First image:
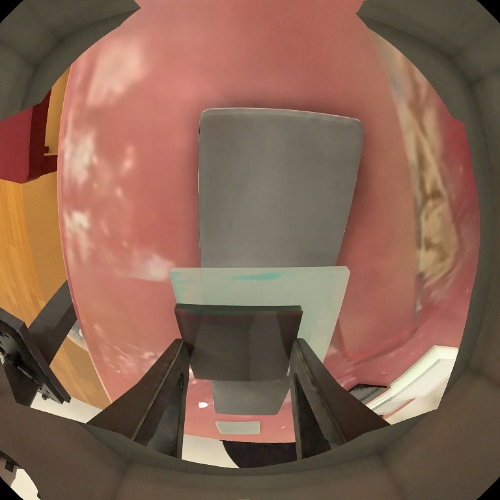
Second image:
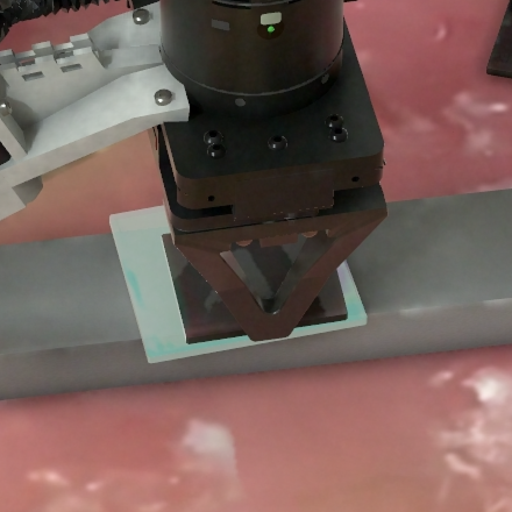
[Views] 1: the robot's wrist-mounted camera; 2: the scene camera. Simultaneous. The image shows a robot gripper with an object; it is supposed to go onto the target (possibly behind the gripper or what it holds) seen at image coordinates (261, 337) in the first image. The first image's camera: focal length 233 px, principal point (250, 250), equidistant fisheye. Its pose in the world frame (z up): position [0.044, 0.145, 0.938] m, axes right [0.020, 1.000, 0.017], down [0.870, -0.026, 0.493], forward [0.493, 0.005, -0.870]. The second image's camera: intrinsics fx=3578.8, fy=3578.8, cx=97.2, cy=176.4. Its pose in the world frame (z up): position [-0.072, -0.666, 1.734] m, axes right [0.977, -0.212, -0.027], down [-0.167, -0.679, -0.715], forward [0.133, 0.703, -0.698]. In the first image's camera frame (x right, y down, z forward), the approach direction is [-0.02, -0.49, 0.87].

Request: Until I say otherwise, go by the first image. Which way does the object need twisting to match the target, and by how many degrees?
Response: Counterclockwise, 2°
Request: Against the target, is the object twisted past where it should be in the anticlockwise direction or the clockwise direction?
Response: clockwise
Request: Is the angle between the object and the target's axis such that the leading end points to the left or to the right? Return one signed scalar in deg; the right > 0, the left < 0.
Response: 0
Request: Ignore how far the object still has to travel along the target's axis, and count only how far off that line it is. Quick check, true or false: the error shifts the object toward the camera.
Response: False
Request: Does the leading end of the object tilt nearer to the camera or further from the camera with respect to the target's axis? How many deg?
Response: 0°
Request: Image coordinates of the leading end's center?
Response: (239, 348)
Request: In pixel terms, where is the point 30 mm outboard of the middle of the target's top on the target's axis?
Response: (265, 397)
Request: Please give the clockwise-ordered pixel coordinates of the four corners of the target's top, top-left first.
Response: (168, 272), (353, 266), (319, 372), (200, 377)
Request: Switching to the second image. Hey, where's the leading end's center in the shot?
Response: (255, 279)
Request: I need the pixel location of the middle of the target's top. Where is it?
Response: (234, 265)
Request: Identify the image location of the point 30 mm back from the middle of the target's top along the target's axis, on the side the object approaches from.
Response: (234, 202)
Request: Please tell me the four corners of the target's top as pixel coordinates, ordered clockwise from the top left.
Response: (103, 214), (315, 177), (368, 318), (148, 358)
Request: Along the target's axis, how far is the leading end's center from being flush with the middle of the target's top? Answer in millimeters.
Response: 2 mm
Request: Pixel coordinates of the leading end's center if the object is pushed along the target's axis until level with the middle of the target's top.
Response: (255, 284)
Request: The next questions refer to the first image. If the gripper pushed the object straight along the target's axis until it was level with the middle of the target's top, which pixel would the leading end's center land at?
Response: (239, 344)
